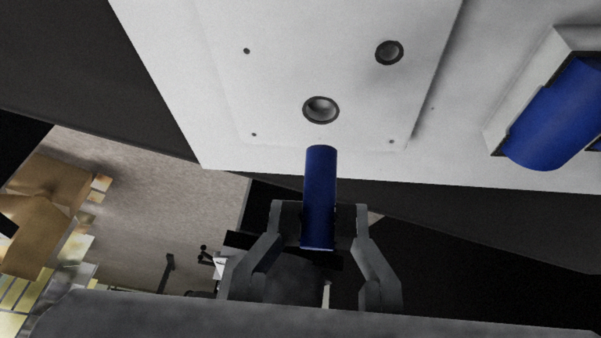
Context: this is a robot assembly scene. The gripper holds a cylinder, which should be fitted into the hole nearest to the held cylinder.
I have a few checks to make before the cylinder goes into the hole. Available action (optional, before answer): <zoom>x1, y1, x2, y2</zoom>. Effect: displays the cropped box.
<zoom>220, 50, 440, 270</zoom>
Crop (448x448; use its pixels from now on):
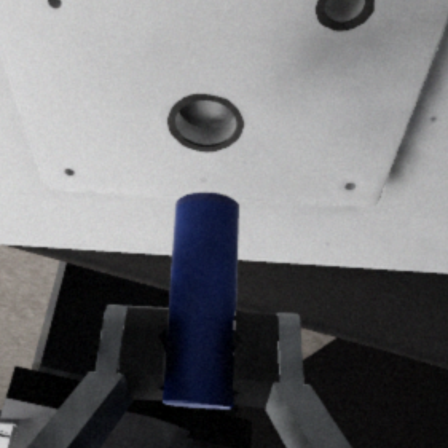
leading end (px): x=207, y=204
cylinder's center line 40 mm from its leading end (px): x=199, y=362
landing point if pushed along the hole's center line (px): x=214, y=122

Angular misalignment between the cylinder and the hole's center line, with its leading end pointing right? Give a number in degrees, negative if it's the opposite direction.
-3
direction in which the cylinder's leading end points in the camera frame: [0.07, -0.94, 0.32]
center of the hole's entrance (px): x=205, y=124
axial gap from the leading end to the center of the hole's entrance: 30.7 mm

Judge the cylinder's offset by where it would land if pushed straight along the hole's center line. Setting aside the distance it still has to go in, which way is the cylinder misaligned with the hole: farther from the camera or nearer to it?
Nearer

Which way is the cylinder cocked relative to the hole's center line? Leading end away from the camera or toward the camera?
toward

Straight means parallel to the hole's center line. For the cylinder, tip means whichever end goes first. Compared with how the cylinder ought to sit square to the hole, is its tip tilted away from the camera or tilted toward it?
Toward it
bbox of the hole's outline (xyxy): [175, 100, 236, 146]
